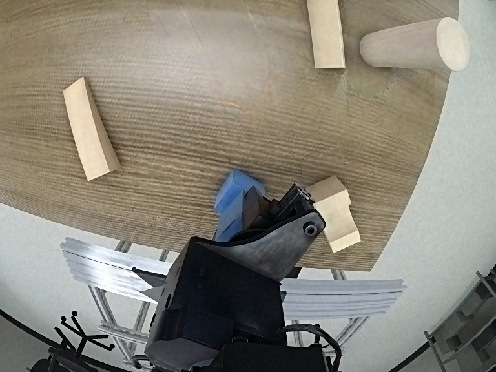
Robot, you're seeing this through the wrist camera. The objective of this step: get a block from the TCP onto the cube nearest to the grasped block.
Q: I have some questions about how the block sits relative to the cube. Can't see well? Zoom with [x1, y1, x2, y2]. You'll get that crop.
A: [190, 160, 290, 260]
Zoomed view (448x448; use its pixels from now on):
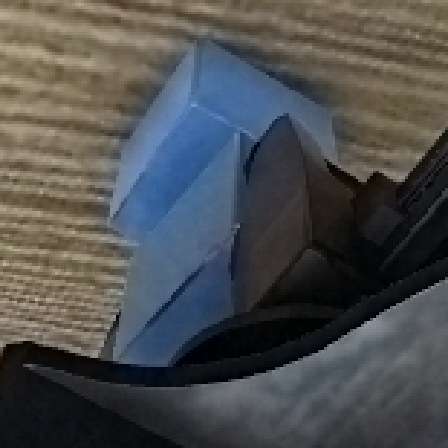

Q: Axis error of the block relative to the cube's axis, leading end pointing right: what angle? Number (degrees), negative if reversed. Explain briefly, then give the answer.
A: Leading end at (253, 242)
10 mm back along its center line: (253, 276)
If it were straight, that would be at (254, 277)
The difference has a component of 0.6 px left
At about 6.47 px/mm, that's 0.6 / 6.47 = 0.1 mm
Its tail end leans asin(0.1 / 10) = 1° that way, so its leading end points right
Answer: 1

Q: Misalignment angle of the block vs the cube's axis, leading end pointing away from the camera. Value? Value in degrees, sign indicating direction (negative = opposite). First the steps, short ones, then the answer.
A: If it were straight, the block would be seen about 33° from end-on
It's seen about 32° from end-on
Its tail end leans 33 - 32 = 1° towards the camera, so its leading end points away from the camera
Answer: 1

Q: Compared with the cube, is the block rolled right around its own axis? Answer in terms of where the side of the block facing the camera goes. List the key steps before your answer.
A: Across its leading end, its midline runs from (181, 193) to (322, 288)
Matched to the cube, that would run from (176, 199) to (327, 282)
So it's rolled about 6° right
Answer: Yes
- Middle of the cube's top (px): (222, 207)
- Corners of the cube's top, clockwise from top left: (190, 97), (345, 185), (251, 304), (103, 227)
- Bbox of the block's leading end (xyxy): [127, 127, 381, 344]
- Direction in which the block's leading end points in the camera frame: [0.00, -0.42, 0.91]
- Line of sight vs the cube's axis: 31°
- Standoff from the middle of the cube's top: 10.7 mm
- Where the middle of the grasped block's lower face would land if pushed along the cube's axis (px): (253, 208)
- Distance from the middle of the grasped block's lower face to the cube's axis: 5.3 mm
